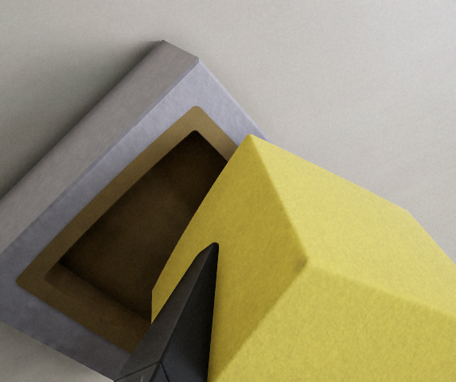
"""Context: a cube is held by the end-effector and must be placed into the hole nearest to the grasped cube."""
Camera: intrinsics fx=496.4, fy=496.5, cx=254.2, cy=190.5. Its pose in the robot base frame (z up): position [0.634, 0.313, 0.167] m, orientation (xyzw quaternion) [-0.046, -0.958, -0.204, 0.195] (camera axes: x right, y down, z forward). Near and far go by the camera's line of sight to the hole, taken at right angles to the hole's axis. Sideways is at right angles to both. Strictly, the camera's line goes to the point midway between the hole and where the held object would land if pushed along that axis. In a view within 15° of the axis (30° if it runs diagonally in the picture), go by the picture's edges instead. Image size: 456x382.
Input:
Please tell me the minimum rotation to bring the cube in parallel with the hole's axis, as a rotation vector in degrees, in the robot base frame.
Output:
[5, -13, 0]

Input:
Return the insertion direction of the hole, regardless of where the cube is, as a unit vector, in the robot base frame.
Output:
[0.00, 0.00, -1.00]

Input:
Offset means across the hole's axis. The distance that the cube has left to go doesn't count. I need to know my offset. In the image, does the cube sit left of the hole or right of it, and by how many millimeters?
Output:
Right of it, 25 mm

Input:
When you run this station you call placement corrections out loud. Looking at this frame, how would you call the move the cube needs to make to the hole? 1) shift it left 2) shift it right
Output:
1

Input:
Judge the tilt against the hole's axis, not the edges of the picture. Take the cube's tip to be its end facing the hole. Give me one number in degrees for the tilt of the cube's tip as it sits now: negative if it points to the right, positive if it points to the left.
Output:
-14°

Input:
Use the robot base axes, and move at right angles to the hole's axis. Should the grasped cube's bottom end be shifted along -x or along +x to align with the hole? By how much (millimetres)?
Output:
+x, 27 mm

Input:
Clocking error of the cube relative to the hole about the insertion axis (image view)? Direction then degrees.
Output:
CCW 21 deg

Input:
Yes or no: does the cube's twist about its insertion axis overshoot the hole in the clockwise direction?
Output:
No

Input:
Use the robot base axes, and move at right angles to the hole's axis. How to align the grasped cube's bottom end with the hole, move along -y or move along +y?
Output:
+y

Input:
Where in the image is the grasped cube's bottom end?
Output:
(280, 250)

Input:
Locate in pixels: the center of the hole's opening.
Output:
(189, 259)

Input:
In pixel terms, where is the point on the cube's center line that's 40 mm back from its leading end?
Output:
(316, 344)

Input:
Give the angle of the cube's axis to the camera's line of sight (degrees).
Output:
38°

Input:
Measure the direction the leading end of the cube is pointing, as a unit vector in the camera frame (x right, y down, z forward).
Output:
[-0.18, -0.48, 0.86]

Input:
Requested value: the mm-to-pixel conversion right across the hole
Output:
3.2

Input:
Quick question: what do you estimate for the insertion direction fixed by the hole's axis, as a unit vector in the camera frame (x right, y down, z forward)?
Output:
[-0.39, -0.37, 0.84]

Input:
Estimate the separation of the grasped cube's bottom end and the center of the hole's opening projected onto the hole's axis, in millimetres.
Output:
11 mm

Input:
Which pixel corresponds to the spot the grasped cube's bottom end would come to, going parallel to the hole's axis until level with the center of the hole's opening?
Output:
(265, 234)

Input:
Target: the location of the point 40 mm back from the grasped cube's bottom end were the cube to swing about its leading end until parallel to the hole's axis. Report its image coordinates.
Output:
(350, 326)
